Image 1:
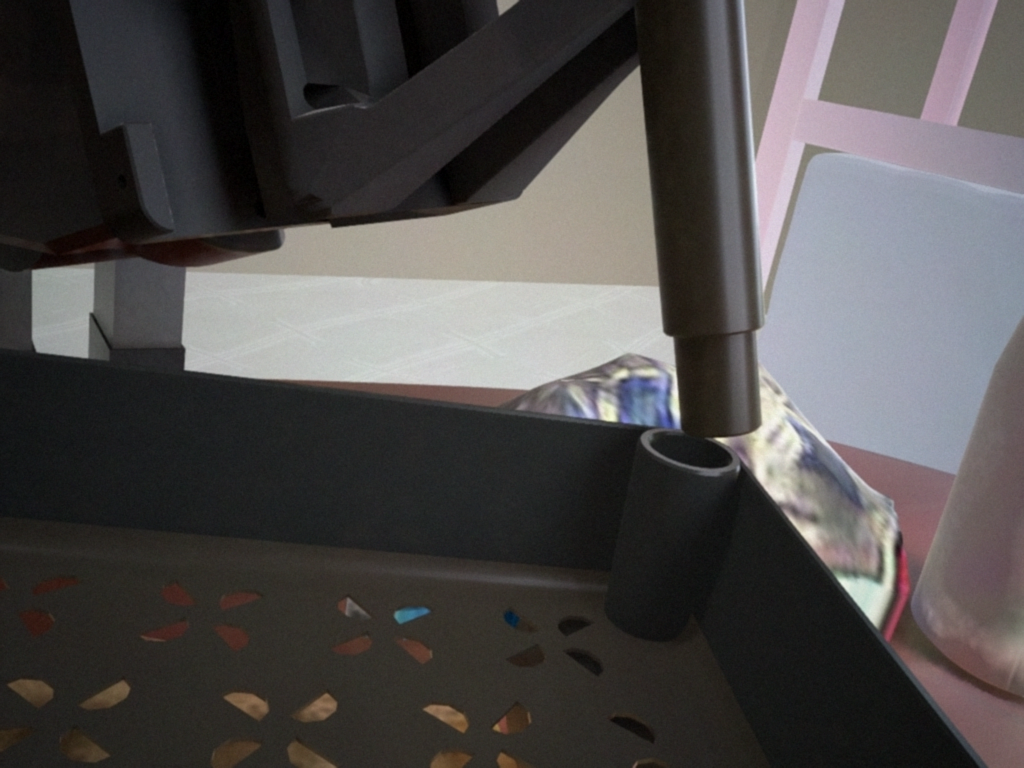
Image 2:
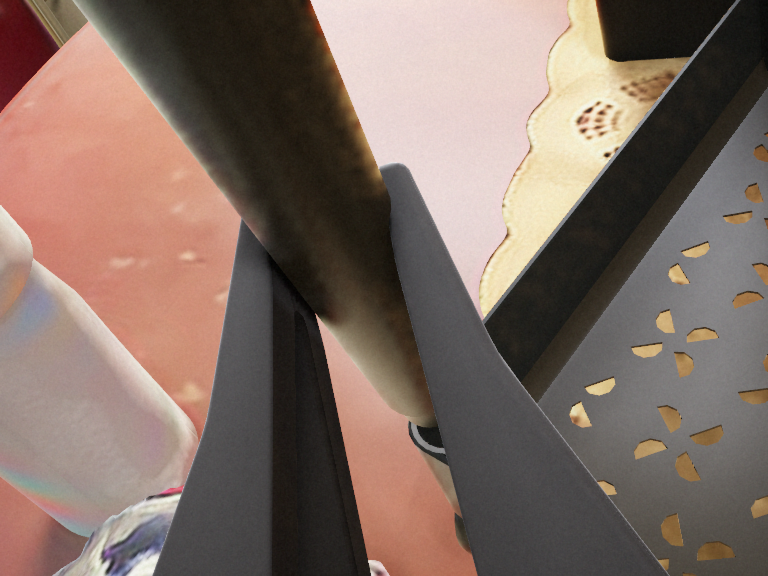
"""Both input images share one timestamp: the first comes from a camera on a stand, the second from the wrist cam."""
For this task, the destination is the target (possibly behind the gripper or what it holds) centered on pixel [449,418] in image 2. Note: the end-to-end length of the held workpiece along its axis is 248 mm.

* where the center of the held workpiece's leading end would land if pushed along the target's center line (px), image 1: [714, 453]
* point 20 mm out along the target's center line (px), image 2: [426, 367]
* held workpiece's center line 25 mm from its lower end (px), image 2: [411, 364]
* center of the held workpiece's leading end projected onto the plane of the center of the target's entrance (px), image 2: [435, 408]
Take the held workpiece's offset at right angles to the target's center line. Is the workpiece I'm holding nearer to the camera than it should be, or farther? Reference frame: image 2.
It's farther than it should be.
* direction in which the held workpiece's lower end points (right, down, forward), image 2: [0.19, 0.36, 0.92]
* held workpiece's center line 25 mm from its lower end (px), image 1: [710, 282]
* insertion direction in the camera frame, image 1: [-0.18, 0.93, 0.34]
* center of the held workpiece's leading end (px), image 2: [429, 397]
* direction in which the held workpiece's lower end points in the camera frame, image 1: [0.12, 0.98, 0.18]
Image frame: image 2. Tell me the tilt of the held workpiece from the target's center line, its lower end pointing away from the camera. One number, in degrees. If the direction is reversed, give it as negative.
19.2
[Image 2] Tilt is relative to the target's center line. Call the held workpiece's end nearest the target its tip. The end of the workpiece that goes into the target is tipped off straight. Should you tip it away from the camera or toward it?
toward
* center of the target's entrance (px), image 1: [690, 449]
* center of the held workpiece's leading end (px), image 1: [721, 428]
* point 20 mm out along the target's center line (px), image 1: [719, 339]
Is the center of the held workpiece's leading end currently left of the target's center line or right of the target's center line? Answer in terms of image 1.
right
